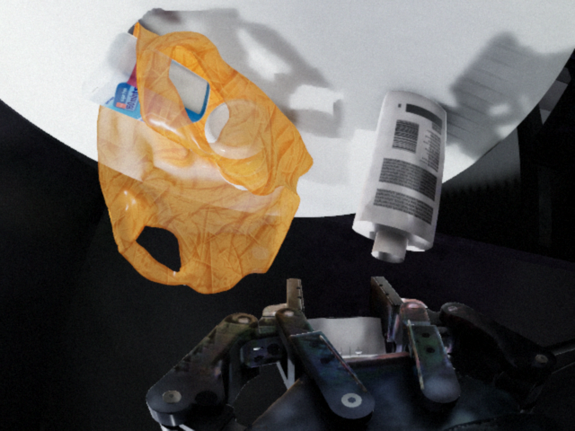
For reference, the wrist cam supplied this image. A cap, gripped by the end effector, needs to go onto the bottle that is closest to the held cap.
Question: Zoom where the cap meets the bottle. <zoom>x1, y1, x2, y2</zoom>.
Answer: <zoom>280, 200, 440, 360</zoom>
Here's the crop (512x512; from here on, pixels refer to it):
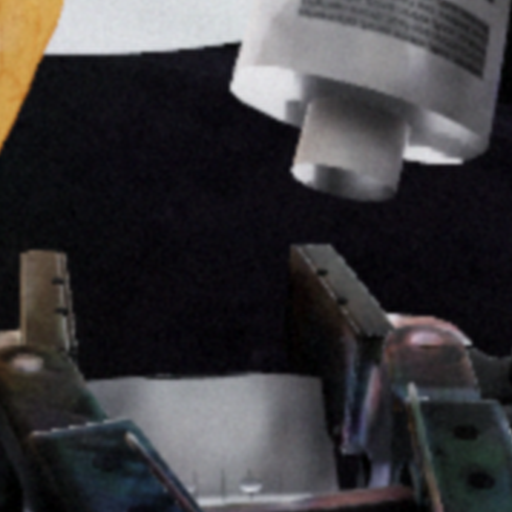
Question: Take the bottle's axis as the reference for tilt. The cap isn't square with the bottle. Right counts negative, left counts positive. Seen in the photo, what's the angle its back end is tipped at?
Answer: -21°
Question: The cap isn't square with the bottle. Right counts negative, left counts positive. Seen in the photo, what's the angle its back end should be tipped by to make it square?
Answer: 21°
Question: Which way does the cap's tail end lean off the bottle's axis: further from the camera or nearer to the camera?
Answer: Nearer
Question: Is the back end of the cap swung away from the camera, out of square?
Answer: No
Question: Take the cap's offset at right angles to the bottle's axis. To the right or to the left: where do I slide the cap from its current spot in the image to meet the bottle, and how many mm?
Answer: To the right, 15.1 mm
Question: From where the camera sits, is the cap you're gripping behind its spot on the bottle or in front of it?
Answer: Behind
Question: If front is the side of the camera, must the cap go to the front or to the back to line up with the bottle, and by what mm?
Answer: To the front, 6.9 mm.
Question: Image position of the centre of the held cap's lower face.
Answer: [188, 398]
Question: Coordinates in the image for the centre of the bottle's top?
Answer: [343, 183]
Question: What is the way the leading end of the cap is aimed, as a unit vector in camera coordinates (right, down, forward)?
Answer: [0.01, -0.80, 0.59]
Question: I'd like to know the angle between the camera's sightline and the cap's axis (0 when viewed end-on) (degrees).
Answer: 75 degrees
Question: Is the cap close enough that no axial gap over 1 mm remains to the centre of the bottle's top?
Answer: No
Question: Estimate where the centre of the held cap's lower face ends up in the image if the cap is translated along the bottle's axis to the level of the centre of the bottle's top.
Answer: [256, 172]
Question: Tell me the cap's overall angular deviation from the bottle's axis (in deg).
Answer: 25 degrees
